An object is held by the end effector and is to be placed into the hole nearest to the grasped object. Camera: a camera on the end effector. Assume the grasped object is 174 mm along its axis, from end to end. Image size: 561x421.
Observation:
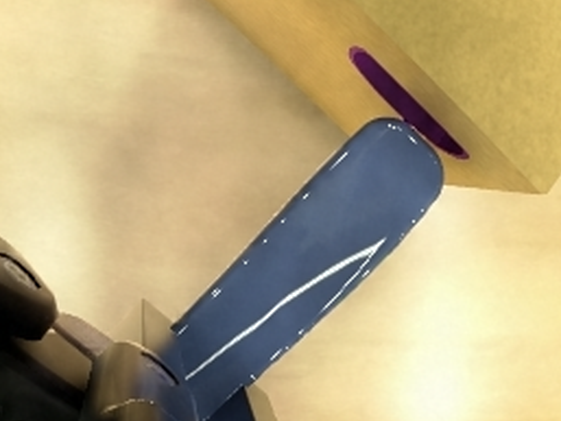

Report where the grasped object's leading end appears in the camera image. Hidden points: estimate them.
[421, 137]
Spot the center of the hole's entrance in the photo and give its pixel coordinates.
[404, 105]
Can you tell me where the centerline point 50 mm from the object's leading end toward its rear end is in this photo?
[209, 355]
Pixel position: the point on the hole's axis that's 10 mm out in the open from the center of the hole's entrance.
[365, 151]
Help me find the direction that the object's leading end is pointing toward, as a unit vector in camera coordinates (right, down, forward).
[0.68, -0.73, -0.02]
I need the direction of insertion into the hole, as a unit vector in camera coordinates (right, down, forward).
[0.67, -0.72, 0.17]
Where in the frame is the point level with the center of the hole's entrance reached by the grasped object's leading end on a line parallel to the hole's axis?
[430, 126]
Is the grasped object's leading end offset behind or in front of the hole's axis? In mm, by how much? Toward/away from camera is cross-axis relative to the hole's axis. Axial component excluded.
in front, 0.2 mm
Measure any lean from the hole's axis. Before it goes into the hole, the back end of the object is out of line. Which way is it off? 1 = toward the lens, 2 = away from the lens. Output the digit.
2
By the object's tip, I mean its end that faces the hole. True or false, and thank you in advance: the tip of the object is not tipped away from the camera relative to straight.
True
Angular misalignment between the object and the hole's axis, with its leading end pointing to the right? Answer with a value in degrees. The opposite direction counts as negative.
3
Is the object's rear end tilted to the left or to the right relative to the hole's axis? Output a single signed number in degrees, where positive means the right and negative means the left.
-3
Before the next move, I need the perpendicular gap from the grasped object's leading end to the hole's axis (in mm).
5.5 mm
